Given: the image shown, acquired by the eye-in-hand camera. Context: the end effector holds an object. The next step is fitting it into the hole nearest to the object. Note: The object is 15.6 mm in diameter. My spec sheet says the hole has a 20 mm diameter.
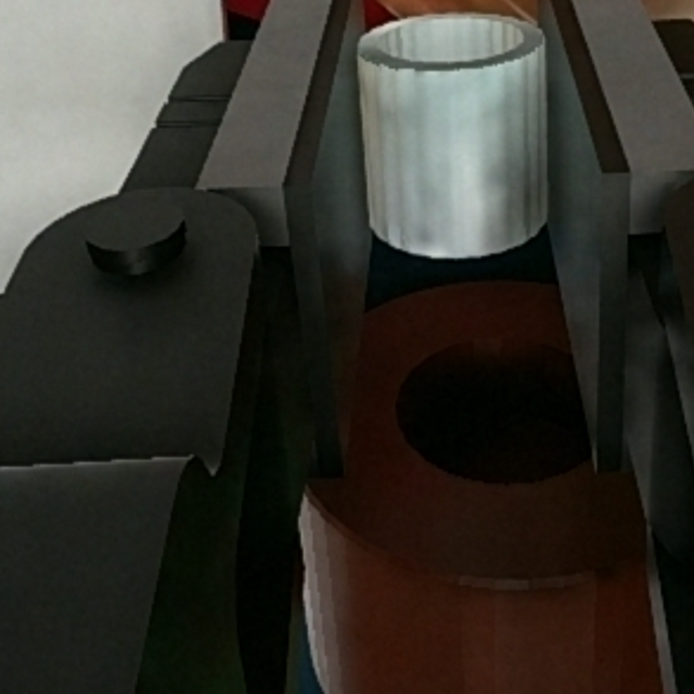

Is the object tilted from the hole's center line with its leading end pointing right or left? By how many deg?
right, 0.8 degrees
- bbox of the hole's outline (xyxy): [395, 337, 612, 484]
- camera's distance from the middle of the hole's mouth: 10.9 cm
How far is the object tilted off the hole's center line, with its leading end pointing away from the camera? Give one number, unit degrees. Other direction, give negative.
-5.2
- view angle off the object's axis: 63.4 degrees
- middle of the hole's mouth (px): (503, 404)
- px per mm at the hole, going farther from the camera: 7.3
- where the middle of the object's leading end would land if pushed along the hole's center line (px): (463, 391)
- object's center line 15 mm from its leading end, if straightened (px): (453, 62)
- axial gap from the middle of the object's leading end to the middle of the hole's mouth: 19 mm
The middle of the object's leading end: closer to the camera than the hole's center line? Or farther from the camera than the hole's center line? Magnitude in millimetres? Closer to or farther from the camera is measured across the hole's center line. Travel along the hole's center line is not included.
farther, 2 mm
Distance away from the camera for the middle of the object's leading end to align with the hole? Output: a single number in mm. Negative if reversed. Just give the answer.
-2
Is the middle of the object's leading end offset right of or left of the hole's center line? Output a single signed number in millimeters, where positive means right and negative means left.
-4
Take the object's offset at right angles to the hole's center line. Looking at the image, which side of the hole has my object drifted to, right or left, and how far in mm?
Left, 4 mm
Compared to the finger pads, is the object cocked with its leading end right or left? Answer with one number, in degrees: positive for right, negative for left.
-0.2
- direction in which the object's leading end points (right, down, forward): [0.06, 0.93, 0.36]
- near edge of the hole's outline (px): (506, 484)
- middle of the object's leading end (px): (457, 219)
